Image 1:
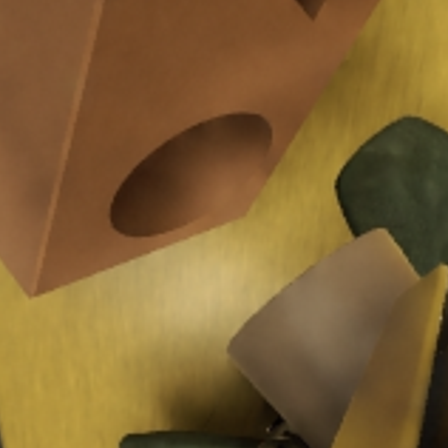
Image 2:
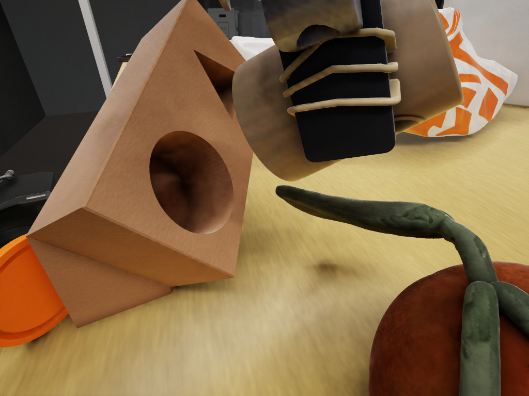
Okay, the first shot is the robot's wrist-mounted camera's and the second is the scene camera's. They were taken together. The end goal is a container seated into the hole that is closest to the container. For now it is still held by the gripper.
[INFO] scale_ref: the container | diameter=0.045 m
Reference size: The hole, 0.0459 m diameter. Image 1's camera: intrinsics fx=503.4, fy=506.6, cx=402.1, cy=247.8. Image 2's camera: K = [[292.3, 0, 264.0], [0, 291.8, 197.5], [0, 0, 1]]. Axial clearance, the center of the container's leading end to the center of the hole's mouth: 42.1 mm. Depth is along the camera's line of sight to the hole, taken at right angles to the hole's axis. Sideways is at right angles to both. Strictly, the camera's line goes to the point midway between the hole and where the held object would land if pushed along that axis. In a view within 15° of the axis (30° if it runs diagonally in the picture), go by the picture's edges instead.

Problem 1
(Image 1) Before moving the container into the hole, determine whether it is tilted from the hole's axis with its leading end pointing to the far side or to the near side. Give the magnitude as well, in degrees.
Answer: 0.9° to the far side

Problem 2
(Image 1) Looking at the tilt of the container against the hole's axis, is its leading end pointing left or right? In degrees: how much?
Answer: 1.1° right

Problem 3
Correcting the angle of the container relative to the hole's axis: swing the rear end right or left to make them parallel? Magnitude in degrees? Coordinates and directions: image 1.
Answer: 1.1° right

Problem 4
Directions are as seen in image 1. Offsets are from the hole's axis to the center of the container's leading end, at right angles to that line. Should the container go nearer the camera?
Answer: No
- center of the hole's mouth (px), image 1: (198,178)
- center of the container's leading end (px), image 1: (310,291)
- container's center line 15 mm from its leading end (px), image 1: (350,342)
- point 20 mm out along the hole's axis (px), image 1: (246,237)
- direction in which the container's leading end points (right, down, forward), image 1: [-0.63, -0.77, 0.11]
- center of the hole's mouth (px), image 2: (197,181)
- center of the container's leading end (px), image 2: (275,122)
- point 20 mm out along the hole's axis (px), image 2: (231,166)
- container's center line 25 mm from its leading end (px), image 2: (339,89)
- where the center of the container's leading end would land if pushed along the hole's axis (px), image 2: (196,160)
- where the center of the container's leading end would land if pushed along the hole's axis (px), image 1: (200,155)

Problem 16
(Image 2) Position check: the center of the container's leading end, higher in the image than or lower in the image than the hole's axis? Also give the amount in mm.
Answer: 8.2 mm higher

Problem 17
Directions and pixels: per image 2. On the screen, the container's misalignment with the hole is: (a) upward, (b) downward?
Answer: (a) upward

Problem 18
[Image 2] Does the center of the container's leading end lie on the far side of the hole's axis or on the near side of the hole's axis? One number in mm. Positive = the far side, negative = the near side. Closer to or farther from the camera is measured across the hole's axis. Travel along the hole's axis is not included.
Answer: +5.5

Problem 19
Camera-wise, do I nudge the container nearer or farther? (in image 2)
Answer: nearer
